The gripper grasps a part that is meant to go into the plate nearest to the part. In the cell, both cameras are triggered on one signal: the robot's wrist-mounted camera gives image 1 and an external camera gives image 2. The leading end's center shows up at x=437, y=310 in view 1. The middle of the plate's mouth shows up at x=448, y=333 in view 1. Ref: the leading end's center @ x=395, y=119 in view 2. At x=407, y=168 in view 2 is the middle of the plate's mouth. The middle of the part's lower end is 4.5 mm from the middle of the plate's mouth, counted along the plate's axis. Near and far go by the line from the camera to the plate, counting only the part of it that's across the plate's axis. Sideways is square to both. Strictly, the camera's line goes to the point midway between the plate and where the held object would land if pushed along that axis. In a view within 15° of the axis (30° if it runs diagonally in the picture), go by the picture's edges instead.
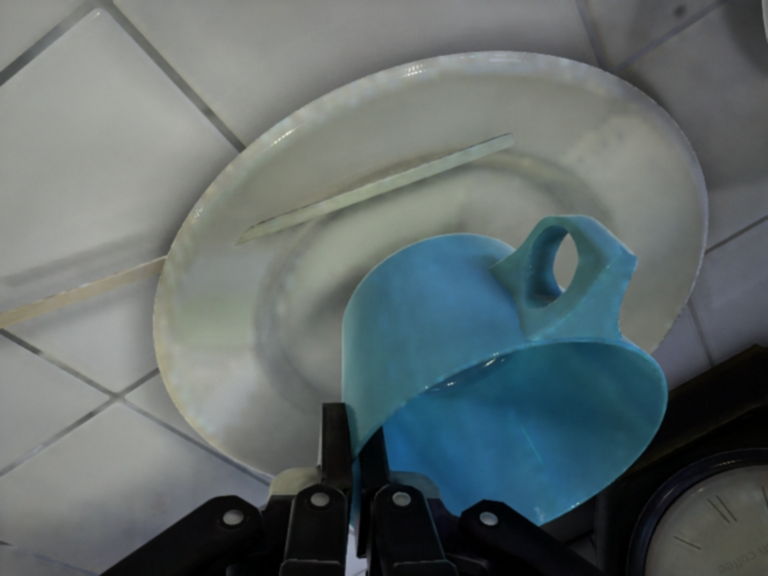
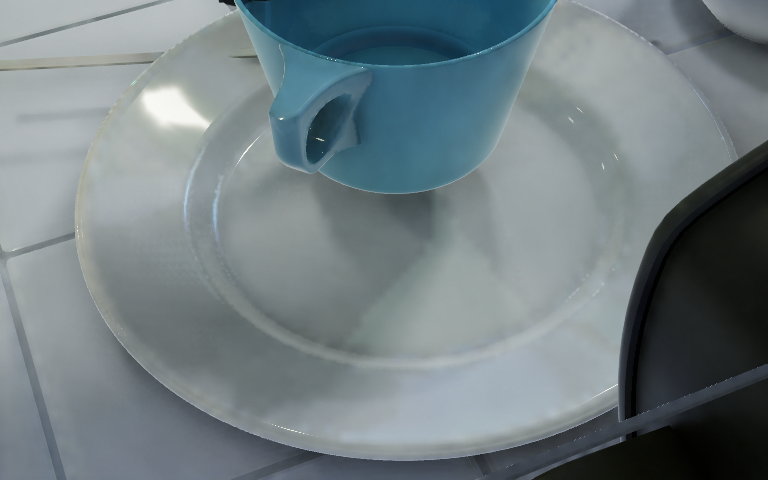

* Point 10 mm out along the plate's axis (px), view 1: x=456, y=351
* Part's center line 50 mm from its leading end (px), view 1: x=489, y=421
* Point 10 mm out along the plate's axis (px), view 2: x=406, y=146
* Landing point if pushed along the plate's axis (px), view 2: x=395, y=130
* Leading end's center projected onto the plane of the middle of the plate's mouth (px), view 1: x=434, y=301
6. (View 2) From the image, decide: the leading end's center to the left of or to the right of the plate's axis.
Left
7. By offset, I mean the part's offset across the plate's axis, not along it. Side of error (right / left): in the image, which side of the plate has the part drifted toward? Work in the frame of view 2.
Left
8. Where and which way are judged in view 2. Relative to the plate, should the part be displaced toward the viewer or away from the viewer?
Toward the viewer
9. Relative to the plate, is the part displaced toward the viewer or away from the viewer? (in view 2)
Away from the viewer
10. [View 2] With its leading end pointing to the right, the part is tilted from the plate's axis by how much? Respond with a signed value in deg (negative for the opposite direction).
-1
